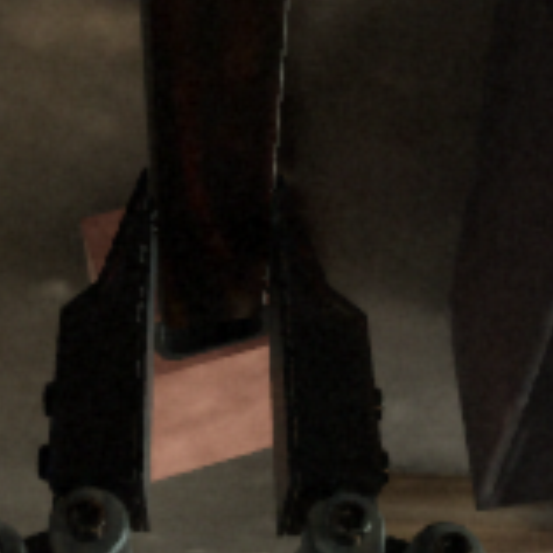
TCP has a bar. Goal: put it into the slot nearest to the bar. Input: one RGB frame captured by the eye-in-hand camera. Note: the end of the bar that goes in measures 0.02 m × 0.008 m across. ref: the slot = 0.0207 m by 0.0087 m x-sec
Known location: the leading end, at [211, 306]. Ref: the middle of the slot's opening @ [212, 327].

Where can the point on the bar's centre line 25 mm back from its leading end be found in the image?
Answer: [212, 214]

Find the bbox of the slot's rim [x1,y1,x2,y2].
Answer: [161, 302, 263, 354]

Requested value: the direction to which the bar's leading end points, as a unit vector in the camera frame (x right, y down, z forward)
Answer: [-0.03, 0.61, 0.79]

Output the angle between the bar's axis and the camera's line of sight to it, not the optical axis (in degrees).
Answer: 37.3

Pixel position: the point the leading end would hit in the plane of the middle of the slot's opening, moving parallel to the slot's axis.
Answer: [211, 345]

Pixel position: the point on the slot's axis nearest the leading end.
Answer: [212, 288]

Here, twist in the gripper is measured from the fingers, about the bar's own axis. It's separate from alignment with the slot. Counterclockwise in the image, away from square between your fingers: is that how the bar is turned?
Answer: Yes

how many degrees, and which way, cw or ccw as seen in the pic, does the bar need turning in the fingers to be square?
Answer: 11.4° cw

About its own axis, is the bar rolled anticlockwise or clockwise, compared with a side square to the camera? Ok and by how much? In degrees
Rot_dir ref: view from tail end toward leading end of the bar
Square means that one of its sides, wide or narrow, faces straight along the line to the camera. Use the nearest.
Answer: 12.3° anticlockwise

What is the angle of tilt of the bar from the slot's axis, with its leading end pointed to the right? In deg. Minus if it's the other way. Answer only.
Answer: -0.8

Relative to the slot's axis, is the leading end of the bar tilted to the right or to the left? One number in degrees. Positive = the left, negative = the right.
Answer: 0.8

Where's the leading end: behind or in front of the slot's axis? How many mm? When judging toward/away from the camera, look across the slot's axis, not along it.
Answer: 4.2 mm in front

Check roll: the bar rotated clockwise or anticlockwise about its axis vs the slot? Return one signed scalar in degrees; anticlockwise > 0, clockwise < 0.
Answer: -6.2

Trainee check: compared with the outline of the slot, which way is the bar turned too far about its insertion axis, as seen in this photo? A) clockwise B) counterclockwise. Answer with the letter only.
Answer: A
